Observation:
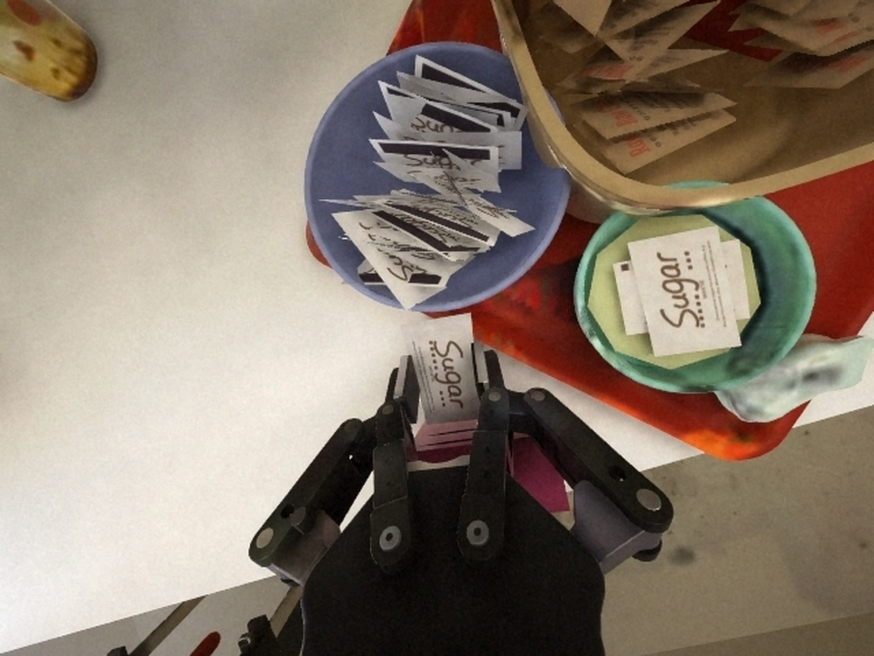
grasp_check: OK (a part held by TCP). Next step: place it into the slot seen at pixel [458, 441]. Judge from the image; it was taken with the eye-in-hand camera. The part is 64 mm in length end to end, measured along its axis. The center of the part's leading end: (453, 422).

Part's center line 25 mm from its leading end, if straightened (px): (445, 381)
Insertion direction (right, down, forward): [0.20, 0.98, -0.01]
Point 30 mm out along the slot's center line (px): (447, 385)
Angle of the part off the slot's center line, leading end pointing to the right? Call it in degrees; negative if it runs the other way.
-1
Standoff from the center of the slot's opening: 3.0 mm
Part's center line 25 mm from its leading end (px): (446, 382)
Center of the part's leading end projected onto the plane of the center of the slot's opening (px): (454, 426)
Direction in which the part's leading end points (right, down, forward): [0.18, 0.98, 0.11]
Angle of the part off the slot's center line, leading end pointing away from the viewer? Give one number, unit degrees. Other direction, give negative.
+7
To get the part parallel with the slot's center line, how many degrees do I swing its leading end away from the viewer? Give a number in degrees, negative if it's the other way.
-7
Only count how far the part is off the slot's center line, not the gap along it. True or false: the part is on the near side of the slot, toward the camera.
False
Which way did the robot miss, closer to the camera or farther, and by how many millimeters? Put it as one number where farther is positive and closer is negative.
+22.8 mm
